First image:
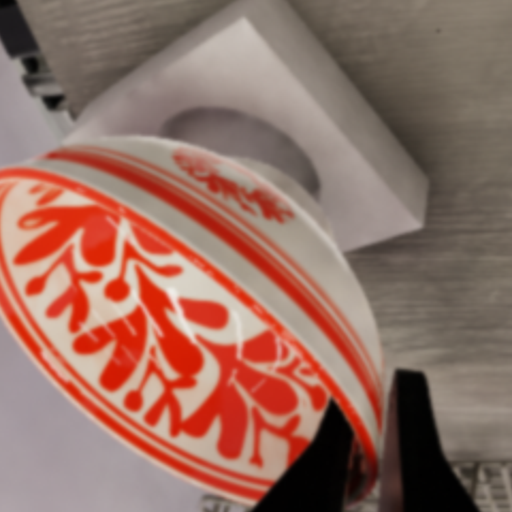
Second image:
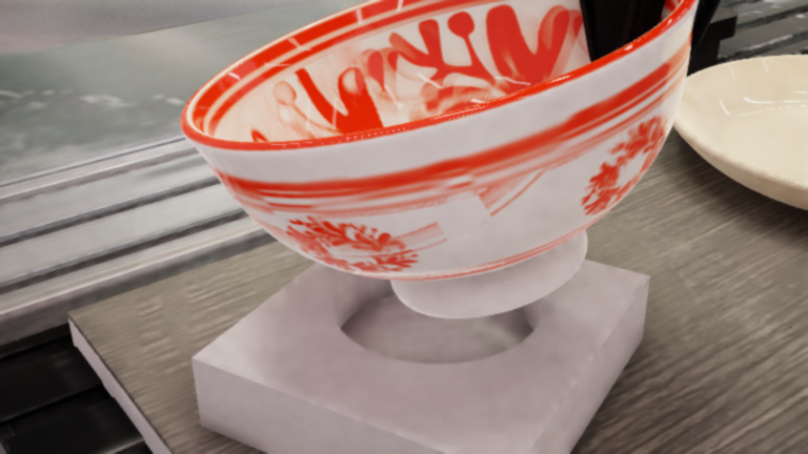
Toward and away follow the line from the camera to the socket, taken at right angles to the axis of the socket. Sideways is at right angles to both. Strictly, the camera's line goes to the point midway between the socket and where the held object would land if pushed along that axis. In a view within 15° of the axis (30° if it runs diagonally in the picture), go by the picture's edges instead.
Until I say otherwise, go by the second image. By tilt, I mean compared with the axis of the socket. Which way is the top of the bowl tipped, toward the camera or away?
away
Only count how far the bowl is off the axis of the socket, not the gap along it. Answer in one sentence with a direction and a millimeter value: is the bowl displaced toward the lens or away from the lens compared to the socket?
It is displaced 0.9 mm toward the lens.
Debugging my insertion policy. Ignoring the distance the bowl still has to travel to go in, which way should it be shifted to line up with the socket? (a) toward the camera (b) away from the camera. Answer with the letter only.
b
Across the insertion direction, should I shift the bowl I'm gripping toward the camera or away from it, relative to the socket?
I should shift it away from the camera.
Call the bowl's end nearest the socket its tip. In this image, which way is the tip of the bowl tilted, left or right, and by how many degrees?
Right, 15 degrees
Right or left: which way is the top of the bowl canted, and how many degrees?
Left, 15 degrees
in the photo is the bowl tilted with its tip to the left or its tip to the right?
right
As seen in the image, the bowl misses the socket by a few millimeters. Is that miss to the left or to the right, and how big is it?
To the right, 13.2 mm
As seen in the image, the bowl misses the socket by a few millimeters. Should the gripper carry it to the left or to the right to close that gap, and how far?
To the left, 13.2 mm
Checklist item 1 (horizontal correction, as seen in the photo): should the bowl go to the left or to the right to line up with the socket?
Left
